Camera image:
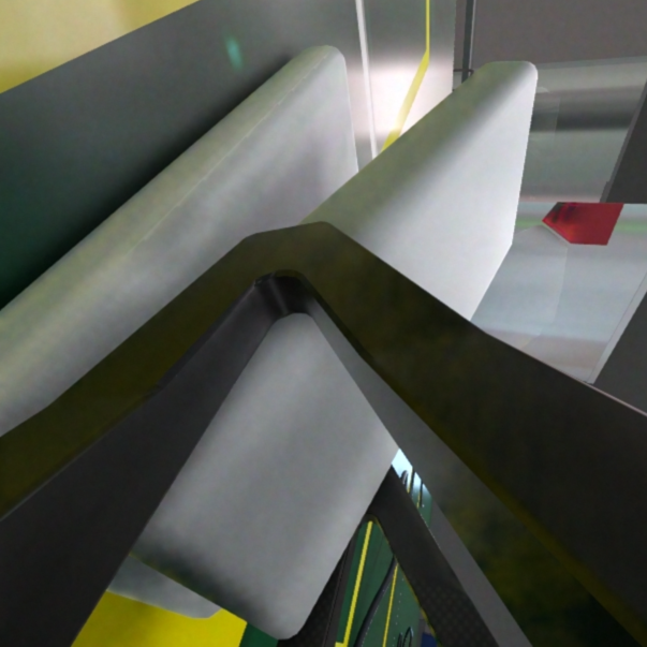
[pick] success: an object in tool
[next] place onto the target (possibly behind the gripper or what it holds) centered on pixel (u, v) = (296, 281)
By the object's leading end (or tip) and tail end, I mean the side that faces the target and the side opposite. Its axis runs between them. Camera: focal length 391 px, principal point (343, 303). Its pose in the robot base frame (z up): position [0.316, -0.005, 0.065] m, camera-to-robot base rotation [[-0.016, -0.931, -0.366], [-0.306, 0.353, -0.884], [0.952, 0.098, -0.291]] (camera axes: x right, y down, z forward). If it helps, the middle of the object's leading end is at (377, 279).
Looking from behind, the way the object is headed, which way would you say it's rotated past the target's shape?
Clockwise.

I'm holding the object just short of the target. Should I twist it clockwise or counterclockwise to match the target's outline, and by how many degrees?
Counterclockwise, 2 degrees.

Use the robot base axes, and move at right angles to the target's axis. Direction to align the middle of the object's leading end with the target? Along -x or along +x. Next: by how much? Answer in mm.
-x, 1 mm

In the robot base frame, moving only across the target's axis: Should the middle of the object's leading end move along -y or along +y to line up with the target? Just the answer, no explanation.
+y

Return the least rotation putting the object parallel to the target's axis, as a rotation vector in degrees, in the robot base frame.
[16, 5, 0]

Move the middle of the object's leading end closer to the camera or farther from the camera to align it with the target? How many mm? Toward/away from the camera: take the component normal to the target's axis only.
Closer, 3 mm

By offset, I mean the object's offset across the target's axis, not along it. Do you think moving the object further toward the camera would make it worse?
No

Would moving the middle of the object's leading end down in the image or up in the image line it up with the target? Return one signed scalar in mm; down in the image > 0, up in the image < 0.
2

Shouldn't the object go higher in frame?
No

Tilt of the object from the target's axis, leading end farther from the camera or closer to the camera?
Farther

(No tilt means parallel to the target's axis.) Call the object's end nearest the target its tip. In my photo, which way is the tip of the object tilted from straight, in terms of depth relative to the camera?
Away from the camera

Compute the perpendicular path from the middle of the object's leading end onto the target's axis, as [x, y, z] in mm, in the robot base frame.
[-1.2, 3.9, 0.0]

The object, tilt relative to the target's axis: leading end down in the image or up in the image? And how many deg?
Up, 10°

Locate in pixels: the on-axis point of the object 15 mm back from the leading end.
(428, 293)

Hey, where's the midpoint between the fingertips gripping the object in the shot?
(338, 381)

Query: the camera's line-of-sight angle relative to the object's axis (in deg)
64°

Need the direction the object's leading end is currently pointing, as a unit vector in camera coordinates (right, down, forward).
[-0.83, -0.27, 0.49]

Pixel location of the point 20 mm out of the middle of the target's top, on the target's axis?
(364, 287)

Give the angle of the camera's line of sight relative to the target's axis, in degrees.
66°

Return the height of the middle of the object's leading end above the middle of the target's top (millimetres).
23 mm

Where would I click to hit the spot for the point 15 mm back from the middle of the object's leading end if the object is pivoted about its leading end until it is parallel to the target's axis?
(432, 284)

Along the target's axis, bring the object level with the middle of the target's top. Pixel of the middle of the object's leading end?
(302, 273)

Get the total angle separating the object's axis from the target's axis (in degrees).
17°
